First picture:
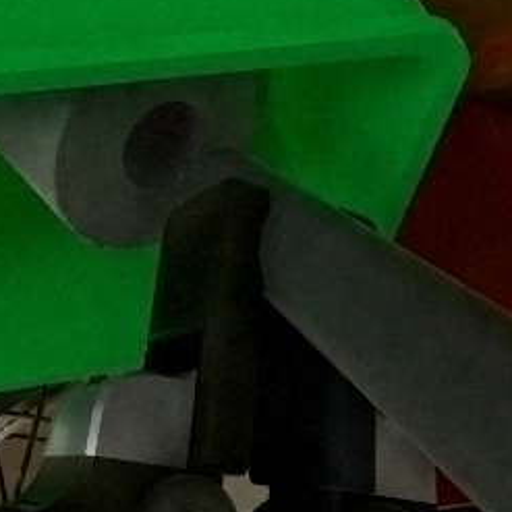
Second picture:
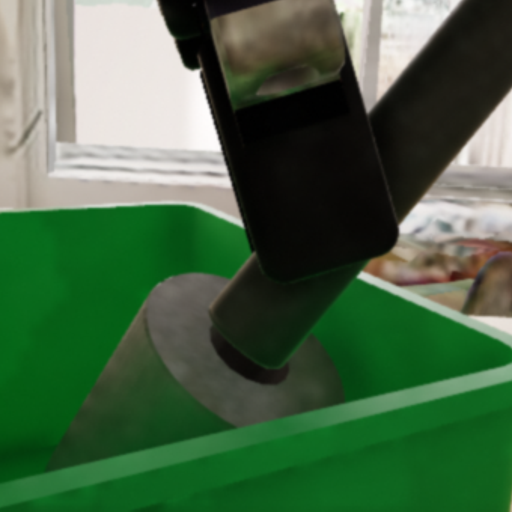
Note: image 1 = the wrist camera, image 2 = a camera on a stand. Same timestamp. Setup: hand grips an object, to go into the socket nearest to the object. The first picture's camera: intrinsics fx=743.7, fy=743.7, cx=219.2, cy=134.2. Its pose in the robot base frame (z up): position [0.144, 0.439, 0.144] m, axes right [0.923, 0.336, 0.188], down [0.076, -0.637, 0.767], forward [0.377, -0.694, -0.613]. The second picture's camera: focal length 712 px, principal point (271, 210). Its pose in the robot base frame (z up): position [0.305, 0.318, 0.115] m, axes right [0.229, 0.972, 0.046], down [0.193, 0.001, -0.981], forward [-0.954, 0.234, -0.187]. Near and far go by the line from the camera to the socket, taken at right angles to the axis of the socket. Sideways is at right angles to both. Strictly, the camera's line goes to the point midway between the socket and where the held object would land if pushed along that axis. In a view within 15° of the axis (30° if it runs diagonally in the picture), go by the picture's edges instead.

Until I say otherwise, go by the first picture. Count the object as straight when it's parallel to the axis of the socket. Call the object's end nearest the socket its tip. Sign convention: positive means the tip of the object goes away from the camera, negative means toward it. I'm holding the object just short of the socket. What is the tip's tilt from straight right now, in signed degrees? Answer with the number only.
22.4

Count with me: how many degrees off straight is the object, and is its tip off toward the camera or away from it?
22.4 degrees, away from the camera.

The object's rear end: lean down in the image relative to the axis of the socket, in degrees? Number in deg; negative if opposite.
-0.2

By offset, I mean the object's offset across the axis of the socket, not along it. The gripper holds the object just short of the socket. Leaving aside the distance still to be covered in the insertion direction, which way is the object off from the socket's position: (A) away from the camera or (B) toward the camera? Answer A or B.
A

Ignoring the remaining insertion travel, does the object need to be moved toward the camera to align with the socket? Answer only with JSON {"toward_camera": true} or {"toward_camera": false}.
{"toward_camera": true}
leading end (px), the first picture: (217, 188)
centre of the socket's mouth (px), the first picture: (164, 145)
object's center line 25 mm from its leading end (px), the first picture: (279, 236)
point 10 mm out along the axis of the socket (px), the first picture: (198, 172)
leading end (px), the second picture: (240, 342)
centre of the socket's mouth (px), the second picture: (250, 349)
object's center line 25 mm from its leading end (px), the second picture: (335, 227)
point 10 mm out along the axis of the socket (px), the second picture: (277, 310)
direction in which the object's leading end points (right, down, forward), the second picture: [-0.63, 0.77, 0.02]
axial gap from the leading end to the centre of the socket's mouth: 6.7 mm
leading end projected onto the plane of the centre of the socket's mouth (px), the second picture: (221, 369)
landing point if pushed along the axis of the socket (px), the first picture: (195, 171)

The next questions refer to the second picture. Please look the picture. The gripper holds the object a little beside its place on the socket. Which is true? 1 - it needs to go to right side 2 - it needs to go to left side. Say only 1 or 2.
1
